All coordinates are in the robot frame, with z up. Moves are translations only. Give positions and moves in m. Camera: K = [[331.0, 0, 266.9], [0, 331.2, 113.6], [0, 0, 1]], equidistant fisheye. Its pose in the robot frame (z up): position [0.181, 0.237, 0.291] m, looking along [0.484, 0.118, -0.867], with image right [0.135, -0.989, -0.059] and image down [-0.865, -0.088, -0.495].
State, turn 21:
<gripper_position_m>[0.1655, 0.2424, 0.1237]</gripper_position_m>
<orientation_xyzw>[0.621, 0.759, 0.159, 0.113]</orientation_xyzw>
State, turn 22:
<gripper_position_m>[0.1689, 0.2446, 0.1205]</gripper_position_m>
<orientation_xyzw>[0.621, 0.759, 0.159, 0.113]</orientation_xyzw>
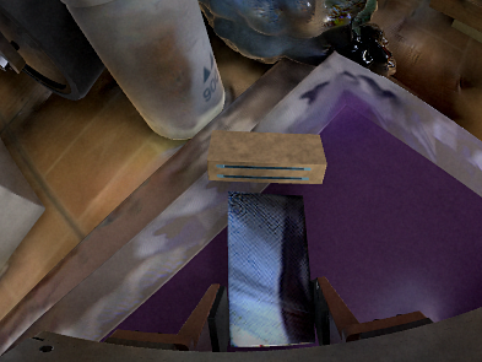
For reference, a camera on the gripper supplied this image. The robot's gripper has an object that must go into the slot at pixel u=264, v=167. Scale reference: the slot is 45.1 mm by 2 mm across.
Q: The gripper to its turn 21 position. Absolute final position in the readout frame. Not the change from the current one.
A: [0.1655, 0.2424, 0.1237]

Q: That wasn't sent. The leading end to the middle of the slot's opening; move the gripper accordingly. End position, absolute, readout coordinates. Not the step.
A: [0.1793, 0.2461, 0.1343]
